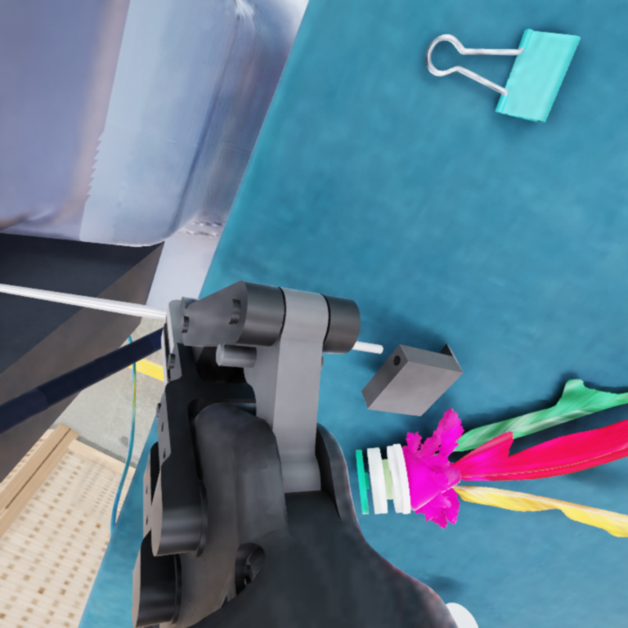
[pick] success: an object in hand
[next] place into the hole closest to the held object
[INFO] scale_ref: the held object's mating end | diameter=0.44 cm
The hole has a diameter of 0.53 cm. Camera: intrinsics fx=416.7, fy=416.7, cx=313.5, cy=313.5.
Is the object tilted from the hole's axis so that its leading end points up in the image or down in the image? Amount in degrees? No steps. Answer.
Up, 2 degrees

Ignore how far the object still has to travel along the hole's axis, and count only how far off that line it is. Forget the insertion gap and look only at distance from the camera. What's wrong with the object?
Too far from the camera.

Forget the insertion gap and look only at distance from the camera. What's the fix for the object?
Move it toward the camera.

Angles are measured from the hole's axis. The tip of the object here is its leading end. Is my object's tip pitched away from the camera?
No.

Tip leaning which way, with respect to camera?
Toward the camera.
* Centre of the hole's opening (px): (396,360)
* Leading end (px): (381,349)
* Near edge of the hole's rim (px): (400,361)
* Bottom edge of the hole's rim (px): (395,365)
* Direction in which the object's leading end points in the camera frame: [0.90, 0.17, 0.39]
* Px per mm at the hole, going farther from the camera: 1.3
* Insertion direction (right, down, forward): [0.86, 0.21, 0.46]
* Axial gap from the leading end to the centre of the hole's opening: 5.9 mm
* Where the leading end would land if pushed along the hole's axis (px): (390,351)
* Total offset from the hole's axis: 7.7 mm
